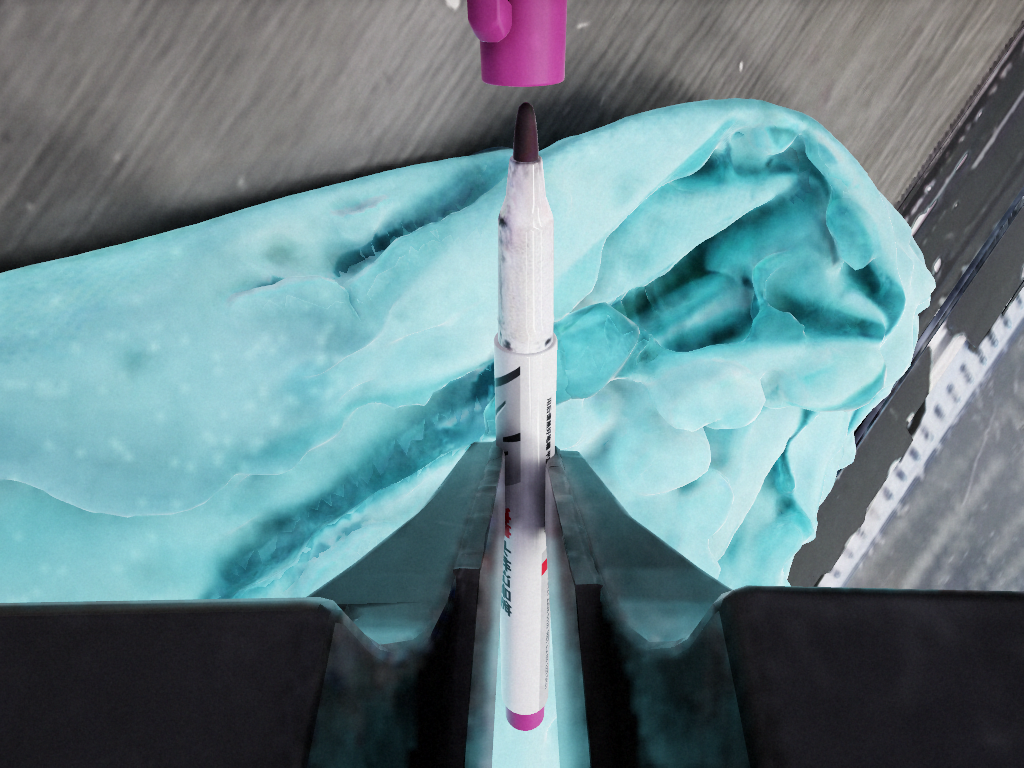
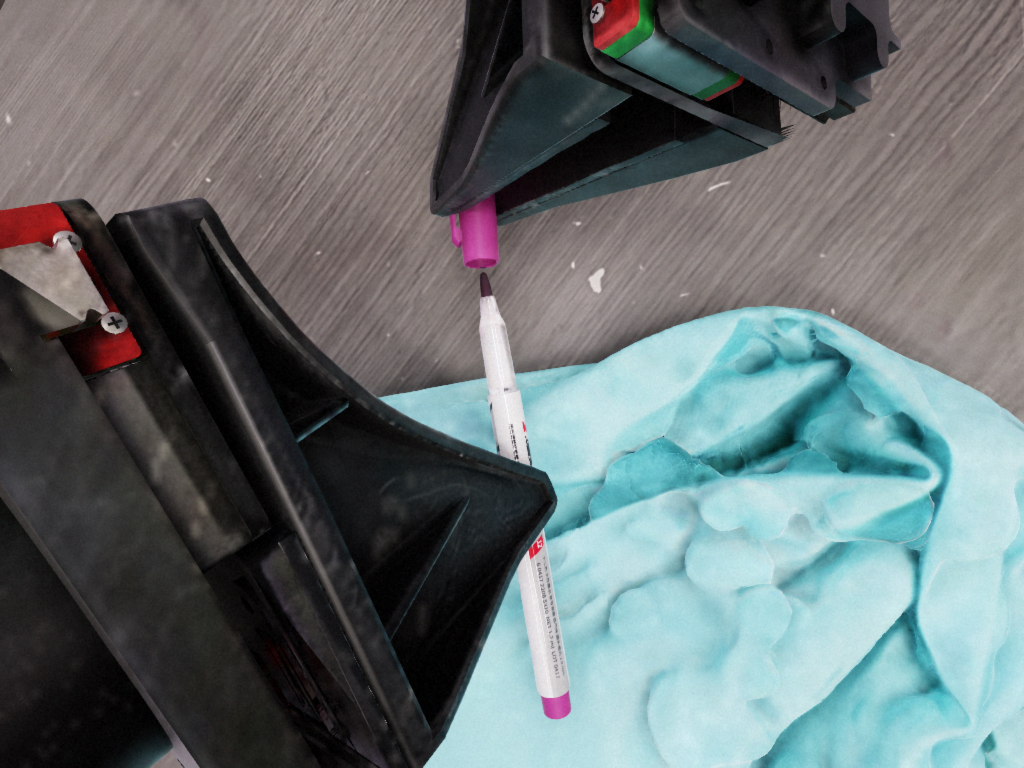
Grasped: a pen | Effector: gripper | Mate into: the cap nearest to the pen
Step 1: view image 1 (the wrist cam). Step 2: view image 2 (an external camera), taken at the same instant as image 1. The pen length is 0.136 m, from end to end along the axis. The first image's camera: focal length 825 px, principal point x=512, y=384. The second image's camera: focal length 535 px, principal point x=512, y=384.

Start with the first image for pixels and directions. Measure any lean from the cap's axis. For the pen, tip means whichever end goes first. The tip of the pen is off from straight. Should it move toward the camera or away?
away
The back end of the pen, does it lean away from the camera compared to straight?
Yes
